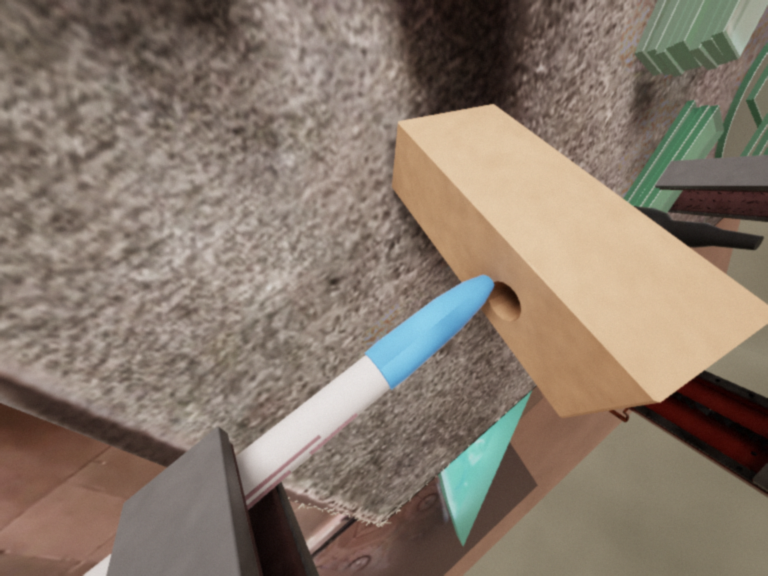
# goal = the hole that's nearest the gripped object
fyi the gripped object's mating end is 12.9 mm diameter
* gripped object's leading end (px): (488, 280)
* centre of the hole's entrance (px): (503, 301)
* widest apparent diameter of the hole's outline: 44 px
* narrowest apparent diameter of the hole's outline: 27 px
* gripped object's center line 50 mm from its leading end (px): (373, 374)
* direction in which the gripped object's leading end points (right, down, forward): [0.78, -0.55, 0.31]
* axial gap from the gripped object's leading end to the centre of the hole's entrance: 0.8 mm
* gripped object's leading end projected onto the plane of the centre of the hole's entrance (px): (490, 279)
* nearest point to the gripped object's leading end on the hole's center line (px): (501, 302)
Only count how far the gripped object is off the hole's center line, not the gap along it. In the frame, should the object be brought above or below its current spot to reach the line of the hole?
Below
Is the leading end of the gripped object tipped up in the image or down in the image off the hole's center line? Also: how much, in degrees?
up, 14°
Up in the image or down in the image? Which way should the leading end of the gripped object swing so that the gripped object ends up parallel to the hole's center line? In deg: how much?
down, 14°
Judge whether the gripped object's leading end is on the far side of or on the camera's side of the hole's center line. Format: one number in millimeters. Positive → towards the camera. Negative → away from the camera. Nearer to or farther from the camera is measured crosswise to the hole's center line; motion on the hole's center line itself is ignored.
-0.4
